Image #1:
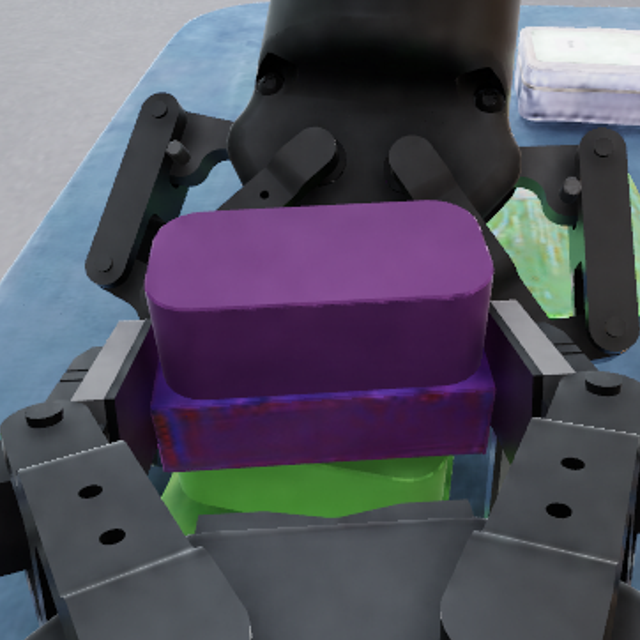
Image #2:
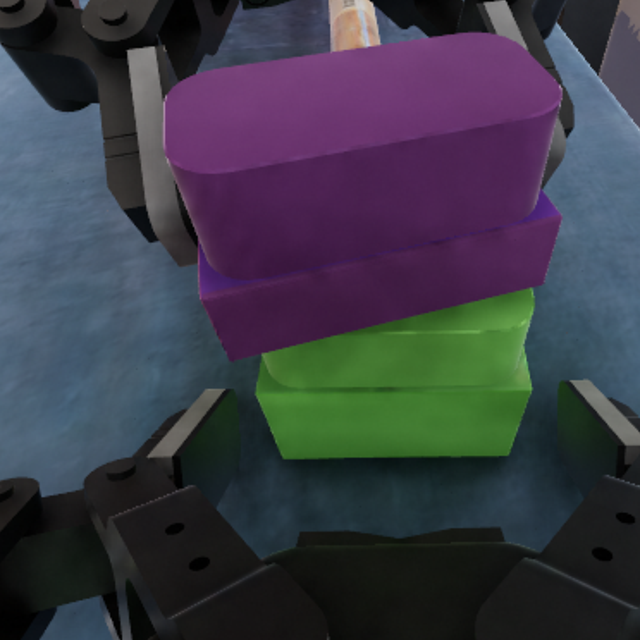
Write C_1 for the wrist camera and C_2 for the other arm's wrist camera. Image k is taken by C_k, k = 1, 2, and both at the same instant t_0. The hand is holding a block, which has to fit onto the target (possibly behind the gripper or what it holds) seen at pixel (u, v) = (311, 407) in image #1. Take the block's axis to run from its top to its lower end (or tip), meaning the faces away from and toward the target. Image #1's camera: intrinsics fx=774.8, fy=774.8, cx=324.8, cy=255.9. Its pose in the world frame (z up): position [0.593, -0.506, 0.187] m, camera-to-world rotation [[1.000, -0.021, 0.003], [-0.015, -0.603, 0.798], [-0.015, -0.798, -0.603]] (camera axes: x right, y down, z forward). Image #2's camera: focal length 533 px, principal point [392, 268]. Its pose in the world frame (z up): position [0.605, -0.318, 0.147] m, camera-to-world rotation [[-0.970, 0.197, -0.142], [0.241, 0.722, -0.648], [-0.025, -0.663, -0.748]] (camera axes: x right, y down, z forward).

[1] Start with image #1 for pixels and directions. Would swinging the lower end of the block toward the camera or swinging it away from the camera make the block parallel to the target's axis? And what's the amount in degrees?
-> Toward, 1 degree
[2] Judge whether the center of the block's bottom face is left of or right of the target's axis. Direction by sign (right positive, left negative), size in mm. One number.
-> 2.5
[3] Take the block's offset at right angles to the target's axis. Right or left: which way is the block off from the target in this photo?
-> It's off to the right.
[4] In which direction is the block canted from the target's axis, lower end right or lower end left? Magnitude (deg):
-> Right, 1 degree
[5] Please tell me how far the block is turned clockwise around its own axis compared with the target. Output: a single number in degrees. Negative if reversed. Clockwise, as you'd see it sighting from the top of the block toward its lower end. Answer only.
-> -16
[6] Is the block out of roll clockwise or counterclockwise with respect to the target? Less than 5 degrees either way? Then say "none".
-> Counterclockwise
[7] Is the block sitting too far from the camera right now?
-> No
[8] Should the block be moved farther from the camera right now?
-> Yes
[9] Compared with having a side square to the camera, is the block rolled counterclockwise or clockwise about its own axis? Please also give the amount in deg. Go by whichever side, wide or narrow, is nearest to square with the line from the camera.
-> Counterclockwise, 1 degree
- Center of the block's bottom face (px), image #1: [322, 403]
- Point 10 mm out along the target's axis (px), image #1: [310, 375]
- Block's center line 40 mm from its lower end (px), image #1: [317, 256]
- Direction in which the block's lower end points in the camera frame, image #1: [0.02, 0.79, 0.62]
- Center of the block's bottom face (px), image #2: [375, 266]
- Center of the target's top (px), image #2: [388, 278]
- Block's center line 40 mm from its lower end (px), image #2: [364, 96]
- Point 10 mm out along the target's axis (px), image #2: [387, 246]
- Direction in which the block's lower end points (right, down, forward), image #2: [0.02, 0.68, 0.73]
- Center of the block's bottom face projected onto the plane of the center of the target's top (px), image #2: [375, 275]
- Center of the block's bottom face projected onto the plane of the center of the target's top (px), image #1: [323, 412]
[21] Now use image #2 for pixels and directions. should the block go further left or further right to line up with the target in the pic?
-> further right
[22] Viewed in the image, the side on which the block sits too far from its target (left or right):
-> Left
